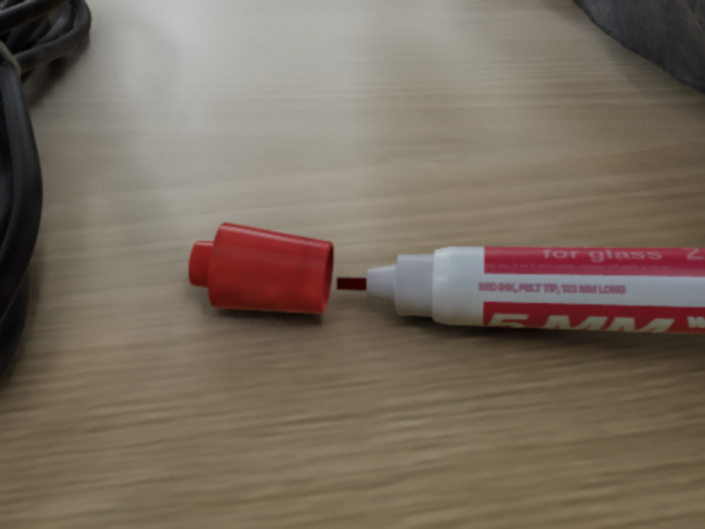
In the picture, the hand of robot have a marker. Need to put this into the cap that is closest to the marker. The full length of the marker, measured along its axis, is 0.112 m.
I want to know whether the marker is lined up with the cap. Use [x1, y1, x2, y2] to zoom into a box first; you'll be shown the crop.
[280, 230, 450, 400]
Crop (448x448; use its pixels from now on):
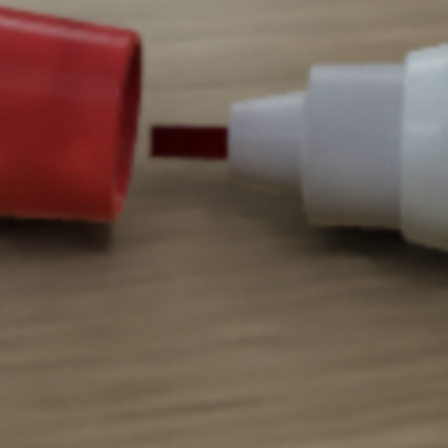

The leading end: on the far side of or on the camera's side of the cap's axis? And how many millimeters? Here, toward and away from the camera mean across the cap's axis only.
Unclear from this view: probably between 0.0 mm and 11.0 mm to the far side. I'd look again from closer, or from another side.

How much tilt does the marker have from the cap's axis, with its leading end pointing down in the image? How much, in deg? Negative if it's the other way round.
5

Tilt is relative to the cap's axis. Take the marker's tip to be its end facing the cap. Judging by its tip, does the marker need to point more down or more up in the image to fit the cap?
up

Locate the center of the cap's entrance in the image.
(127, 126)

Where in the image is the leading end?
(152, 141)

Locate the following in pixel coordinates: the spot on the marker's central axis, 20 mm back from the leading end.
(398, 146)

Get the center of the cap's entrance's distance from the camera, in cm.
16.8 cm

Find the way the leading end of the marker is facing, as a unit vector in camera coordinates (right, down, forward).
[-0.99, -0.02, 0.14]

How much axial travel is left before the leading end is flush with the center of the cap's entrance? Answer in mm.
1.8 mm

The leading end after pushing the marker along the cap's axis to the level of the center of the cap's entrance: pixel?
(130, 138)

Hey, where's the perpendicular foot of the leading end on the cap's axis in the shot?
(149, 129)
